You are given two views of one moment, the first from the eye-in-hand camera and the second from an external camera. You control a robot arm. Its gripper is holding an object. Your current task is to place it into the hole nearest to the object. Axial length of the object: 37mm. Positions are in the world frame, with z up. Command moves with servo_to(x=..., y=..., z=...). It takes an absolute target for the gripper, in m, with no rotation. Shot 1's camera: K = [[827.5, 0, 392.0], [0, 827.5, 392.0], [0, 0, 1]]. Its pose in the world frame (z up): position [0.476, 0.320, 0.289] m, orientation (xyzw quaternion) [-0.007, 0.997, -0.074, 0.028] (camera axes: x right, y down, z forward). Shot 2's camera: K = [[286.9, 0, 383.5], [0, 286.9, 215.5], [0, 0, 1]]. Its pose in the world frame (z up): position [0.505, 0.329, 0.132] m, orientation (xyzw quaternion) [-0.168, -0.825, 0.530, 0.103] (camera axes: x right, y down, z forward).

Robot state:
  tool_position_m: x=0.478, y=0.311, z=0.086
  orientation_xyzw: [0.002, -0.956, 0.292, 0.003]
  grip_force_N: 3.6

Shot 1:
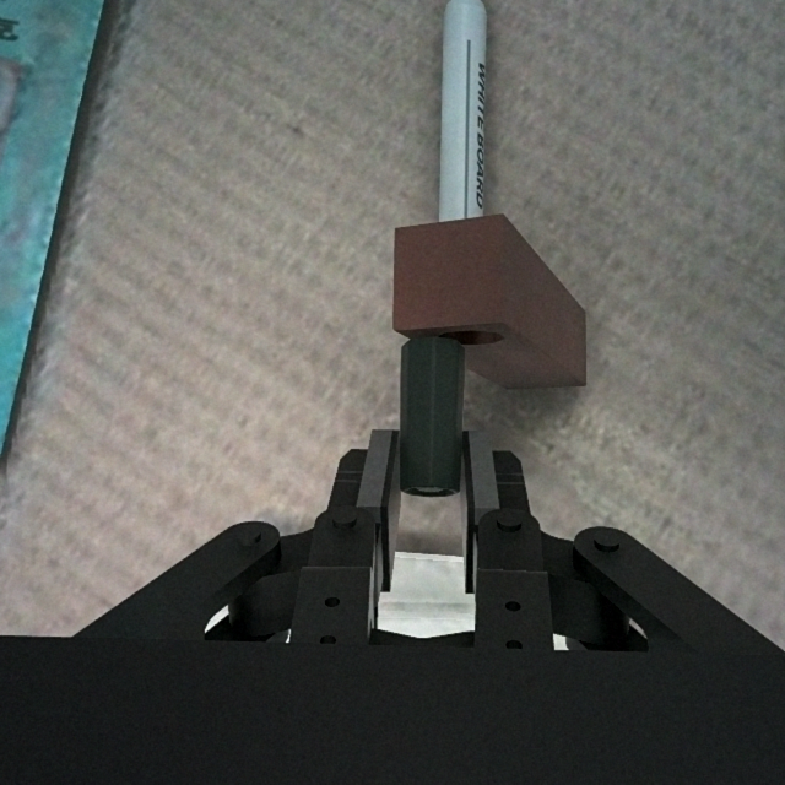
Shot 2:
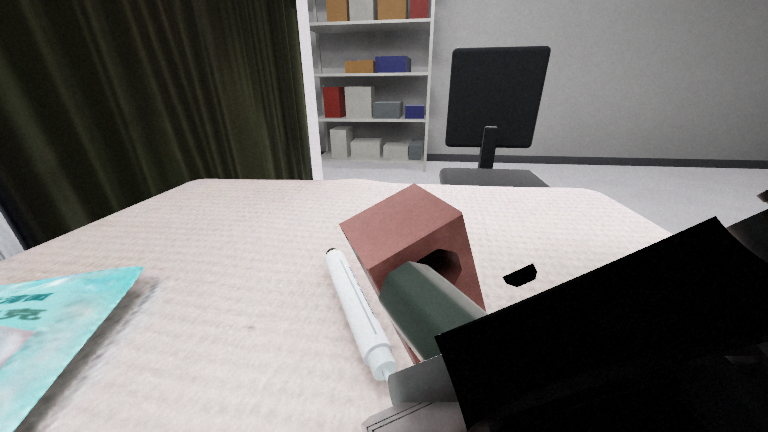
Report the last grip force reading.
3.6 N
